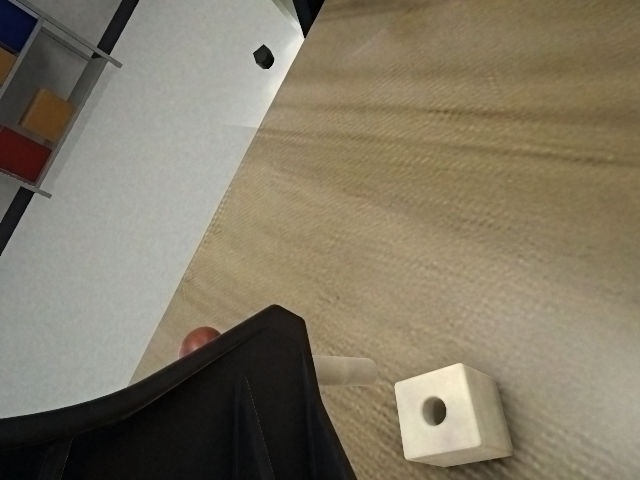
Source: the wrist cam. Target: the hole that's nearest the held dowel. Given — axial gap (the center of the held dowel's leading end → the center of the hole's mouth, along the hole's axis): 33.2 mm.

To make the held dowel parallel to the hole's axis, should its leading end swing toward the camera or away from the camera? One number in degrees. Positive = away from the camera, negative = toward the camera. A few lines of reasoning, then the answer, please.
If it were straight, the held dowel would be seen about 39° from end-on
It's seen about 35° from end-on
Its rear end leans 39 - 35 = 4° toward the camera, so its leading end points away from the camera
Answer: -4

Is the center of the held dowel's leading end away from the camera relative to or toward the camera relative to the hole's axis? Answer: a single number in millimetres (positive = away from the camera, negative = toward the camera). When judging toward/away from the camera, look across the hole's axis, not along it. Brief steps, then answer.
Leading end at (367, 371), hole at (432, 410)
Gap along the axis ≈ 33.2 mm
Pushed straight in, it lands at (420, 390)
Its miss has a component of 17.4 px away from the camera
Scale that way ≈ 2.41 px/mm
Offset = 17.4 / 2.41 = 7.2 mm
Answer: +7.2

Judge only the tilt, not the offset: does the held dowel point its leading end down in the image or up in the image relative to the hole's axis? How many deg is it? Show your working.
Leading end at (367, 371)
20 mm back along its center line: (328, 371)
If it were straight, that would be at (328, 358)
The difference has a component of 12.2 px down in the image
At about 3.38 px/mm, that's 12.2 / 3.38 = 3.6 mm
Its rear end leans asin(3.6 / 20) = 10° that way, so its leading end points up in the image
Answer: 10 degrees up
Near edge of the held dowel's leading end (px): (378, 375)
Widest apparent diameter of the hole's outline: 30 px
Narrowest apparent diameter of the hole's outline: 25 px
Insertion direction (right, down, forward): [0.66, 0.38, 0.65]
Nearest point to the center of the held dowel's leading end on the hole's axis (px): (379, 393)
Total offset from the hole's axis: 9.0 mm
